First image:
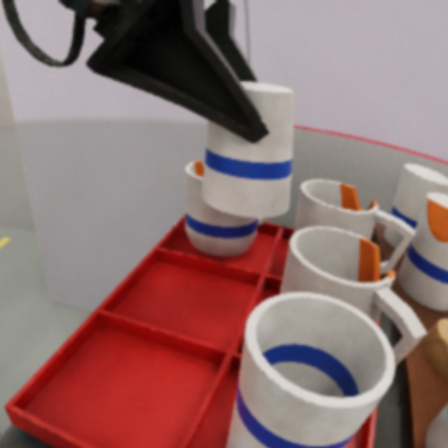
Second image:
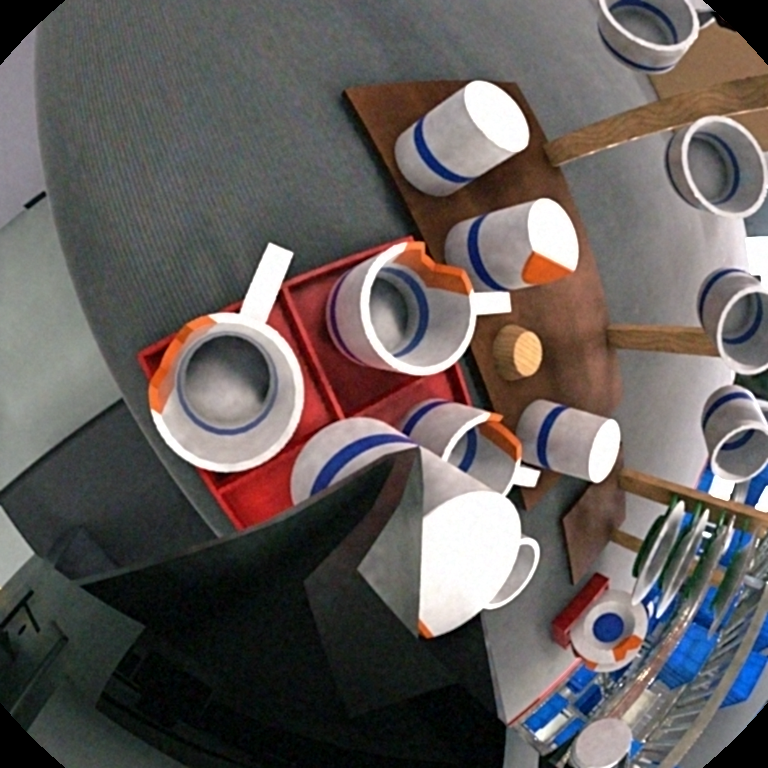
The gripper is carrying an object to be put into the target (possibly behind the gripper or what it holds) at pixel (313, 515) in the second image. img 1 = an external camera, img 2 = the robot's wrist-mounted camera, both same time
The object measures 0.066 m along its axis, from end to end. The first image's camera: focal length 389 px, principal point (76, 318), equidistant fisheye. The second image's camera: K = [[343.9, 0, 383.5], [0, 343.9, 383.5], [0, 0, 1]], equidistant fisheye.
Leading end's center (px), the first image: (245, 198)
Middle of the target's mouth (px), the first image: (187, 290)
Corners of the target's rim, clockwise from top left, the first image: (156, 248), (261, 274), (228, 349), (100, 309)
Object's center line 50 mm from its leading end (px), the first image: (250, 114)
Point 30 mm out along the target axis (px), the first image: (189, 246)
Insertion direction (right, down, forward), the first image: [0.13, 0.77, 0.63]
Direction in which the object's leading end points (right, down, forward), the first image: [0.12, 0.77, 0.63]
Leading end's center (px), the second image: (355, 481)
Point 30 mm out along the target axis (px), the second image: (329, 542)
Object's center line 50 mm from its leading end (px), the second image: (422, 543)
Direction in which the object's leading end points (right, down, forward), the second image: [-0.44, -0.11, 0.89]
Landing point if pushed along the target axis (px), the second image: (321, 445)
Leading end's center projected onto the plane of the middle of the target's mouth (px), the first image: (238, 271)
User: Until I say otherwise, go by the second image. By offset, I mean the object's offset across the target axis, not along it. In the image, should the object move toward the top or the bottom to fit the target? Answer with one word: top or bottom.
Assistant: bottom
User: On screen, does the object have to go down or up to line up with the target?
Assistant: Down
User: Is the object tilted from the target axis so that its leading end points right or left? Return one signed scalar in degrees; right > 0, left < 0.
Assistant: -1
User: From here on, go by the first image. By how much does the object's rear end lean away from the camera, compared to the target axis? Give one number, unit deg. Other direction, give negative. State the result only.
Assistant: 0
